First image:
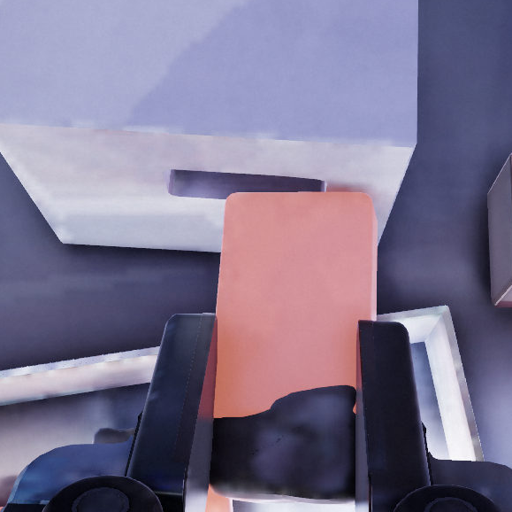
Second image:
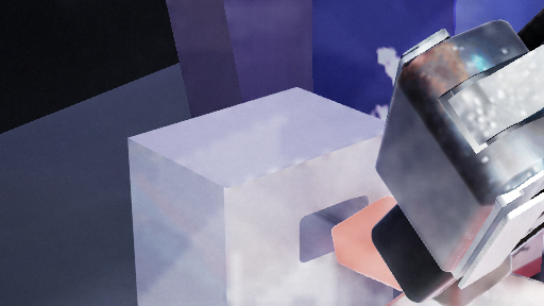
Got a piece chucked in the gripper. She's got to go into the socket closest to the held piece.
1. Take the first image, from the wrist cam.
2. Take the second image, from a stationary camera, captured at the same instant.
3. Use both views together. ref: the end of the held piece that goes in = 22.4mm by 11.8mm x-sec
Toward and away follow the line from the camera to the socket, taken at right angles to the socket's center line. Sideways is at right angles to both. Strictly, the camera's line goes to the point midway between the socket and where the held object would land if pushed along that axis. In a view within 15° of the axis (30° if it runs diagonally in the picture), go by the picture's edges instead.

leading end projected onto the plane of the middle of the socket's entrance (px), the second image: [358, 225]
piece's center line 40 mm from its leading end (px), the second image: [476, 272]
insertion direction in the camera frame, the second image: [-0.64, -0.29, 0.71]
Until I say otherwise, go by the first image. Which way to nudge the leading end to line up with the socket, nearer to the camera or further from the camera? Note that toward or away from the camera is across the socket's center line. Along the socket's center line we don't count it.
nearer
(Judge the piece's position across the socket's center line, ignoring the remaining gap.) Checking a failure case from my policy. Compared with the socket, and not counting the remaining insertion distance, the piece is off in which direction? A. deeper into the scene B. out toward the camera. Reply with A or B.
A
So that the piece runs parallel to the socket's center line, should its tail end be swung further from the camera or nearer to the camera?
further
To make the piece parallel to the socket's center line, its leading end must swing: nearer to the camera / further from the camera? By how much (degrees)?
nearer, 3.5°
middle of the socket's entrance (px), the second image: [334, 228]
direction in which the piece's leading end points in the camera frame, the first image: [0.04, -0.89, 0.45]
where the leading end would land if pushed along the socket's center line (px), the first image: [303, 195]
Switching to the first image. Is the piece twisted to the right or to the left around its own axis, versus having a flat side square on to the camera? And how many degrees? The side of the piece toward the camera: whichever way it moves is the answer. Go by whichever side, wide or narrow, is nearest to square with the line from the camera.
left, 9.4°
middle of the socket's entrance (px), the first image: [245, 187]
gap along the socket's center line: 1 mm
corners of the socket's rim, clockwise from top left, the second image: [299, 218], [368, 191], [367, 237], [299, 265]
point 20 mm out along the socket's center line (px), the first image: [235, 320]
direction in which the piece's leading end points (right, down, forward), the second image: [-0.64, -0.24, 0.73]
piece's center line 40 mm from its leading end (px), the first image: [289, 476]
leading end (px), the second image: [361, 226]
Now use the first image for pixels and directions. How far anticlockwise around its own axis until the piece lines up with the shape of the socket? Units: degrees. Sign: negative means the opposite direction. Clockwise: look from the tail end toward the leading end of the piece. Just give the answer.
-10.5
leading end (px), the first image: [302, 201]
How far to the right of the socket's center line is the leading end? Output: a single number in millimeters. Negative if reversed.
9
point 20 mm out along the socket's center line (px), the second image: [388, 255]
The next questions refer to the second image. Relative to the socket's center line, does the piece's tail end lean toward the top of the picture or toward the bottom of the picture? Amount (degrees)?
up, 3.0°
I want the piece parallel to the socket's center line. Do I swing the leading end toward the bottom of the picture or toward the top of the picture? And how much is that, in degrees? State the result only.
up, 3.0°
